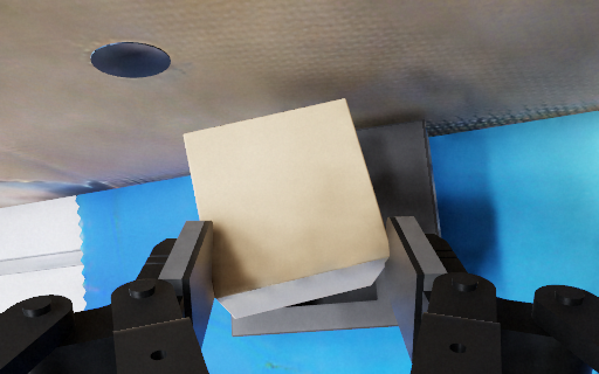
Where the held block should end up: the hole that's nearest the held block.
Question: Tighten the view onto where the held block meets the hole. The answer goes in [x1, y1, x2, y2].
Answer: [160, 34, 500, 374]
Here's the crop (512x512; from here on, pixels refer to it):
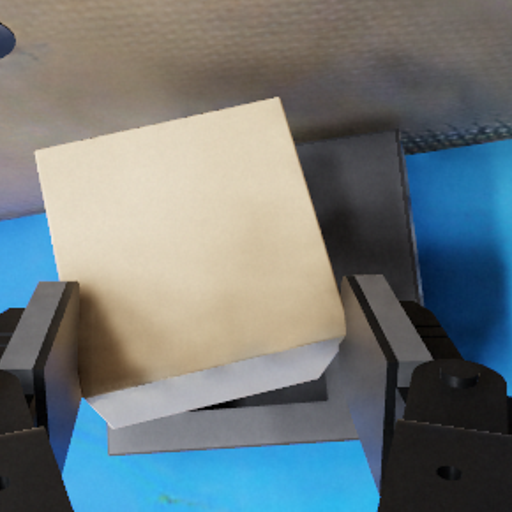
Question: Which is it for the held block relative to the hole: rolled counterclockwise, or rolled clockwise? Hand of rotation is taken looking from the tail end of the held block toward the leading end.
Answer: counterclockwise
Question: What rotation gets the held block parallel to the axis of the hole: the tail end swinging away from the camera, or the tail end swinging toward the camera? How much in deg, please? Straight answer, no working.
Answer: away, 12 deg
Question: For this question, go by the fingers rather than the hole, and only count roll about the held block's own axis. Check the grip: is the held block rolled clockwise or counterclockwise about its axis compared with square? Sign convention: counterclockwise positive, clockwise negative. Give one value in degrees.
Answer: +13
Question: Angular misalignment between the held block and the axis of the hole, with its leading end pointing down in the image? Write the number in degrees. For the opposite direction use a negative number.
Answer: +13
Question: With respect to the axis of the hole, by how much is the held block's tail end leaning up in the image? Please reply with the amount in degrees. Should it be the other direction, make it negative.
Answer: +13
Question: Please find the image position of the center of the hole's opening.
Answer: (228, 315)
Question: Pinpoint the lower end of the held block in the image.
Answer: (192, 303)
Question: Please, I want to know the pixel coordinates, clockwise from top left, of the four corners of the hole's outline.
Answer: (137, 238), (309, 215), (328, 401), (148, 414)
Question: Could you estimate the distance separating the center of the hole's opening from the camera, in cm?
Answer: 23.9 cm
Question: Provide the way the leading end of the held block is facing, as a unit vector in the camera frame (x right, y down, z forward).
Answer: [0.00, 0.33, 0.95]
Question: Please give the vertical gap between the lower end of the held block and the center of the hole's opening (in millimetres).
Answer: 34.6 mm
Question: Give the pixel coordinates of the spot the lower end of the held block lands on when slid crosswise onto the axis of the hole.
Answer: (191, 303)
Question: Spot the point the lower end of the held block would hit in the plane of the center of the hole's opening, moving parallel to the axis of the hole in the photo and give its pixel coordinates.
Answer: (229, 315)
